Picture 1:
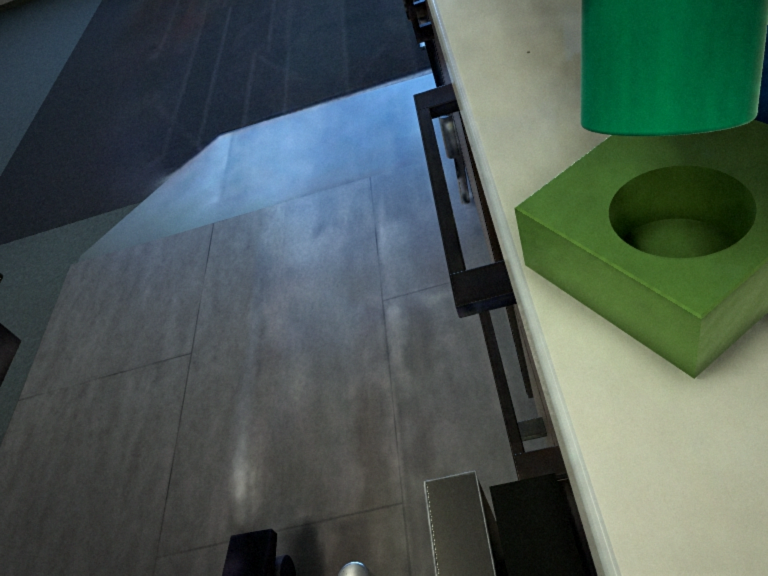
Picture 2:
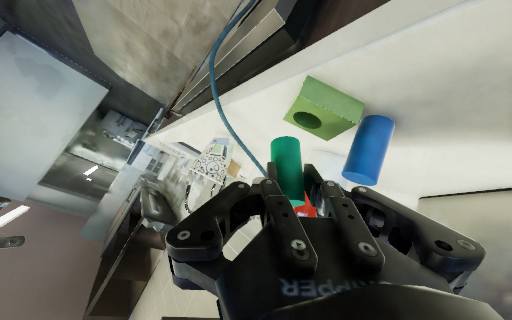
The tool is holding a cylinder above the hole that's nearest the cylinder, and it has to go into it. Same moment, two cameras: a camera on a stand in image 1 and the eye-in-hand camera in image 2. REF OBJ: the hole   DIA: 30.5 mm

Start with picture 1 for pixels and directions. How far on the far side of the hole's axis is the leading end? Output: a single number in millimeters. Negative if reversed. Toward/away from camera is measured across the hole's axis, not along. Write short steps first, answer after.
Picture 1: leading end at (664, 121), hole at (679, 209)
Picture 2: leading end at (284, 143), hole at (307, 120)
Let g be the gap along the axis, d the offset away from picture 1's camera, and s the offset to the right in picture 1
s ≈ -3.7 mm
In picture 1 it looks 16.1 mm out along the axis: 0.73 g + 0.69 d + 0.01 s = 16.1
In picture 2 it looks 28.6 mm out along the axis: 0.87 g - 0.21 d + 0.44 s = 28.6
Solving: g = 32.2 mm, d = -10.7 mm
=> -10.7
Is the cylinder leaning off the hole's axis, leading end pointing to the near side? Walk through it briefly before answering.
If it were straight, the cylinder would be seen about 54° from end-on
It's seen about 80° from end-on
Its rear end leans 80 - 54 = 26° to the far side, so its leading end points to the near side
=> yes
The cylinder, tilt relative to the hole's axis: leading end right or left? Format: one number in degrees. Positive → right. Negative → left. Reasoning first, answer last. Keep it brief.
Leading end at (664, 121)
20 mm back along its center line: (671, 3)
If it were straight, that would be at (668, 19)
The difference has a component of 1.6 px right
At about 6.59 px/mm, that's 1.6 / 6.59 = 0.2 mm
Its rear end leans asin(0.2 / 20) = 1° that way, so its leading end points left
=> -1
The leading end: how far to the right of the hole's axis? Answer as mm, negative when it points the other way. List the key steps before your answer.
Leading end at (664, 121), hole at (679, 209)
Gap along the axis ≈ 32.0 mm
Pushed straight in, it lands at (659, 241)
Its miss has a component of 18.0 px left
Scale that way ≈ 4.87 px/mm
Offset = 18.0 / 4.87 = 3.7 mm
=> -3.7
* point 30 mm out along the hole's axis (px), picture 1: (686, 96)
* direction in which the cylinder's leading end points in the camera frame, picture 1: [0.11, 0.92, 0.38]
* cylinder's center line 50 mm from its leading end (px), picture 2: (287, 191)
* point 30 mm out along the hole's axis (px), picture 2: (296, 145)
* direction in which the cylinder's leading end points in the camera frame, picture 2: [0.02, -0.90, 0.43]
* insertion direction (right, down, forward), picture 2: [0.42, -0.88, 0.21]
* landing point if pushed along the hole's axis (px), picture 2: (296, 117)
